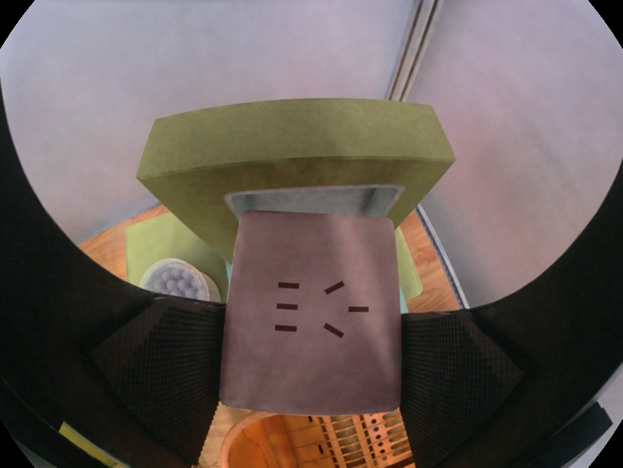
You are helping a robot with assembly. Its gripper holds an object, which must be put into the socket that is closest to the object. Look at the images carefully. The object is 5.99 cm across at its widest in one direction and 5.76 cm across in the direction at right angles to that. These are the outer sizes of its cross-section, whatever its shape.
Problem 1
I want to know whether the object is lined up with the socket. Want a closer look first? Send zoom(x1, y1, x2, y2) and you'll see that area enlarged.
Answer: zoom(180, 158, 490, 468)
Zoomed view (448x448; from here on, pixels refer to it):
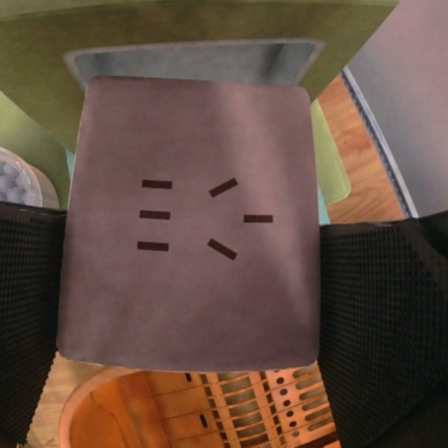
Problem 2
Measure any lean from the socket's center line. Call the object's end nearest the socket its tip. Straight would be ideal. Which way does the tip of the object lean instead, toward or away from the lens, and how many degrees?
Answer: Away from the lens, 6°
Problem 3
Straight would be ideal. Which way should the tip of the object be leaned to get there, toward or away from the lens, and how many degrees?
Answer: Toward the lens, 6°
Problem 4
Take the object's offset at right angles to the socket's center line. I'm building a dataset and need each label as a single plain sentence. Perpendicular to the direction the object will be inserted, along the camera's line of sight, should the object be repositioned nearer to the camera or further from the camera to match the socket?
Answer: It should be repositioned nearer to the camera.
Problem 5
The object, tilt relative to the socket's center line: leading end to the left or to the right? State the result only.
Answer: Right
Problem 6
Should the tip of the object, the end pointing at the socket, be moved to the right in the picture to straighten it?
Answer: No
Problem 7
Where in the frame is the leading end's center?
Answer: (194, 119)
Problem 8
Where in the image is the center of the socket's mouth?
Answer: (193, 93)
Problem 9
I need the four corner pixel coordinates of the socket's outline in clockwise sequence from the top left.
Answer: (70, 55), (319, 42), (267, 118), (112, 127)
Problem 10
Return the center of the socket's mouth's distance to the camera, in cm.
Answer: 11.8 cm
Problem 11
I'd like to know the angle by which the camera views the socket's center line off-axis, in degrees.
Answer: 68 degrees
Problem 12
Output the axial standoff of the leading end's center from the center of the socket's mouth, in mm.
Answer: 7.7 mm
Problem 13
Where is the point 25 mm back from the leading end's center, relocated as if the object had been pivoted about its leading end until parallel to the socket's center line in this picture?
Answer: (201, 196)
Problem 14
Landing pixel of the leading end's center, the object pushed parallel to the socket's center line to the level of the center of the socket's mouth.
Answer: (193, 98)
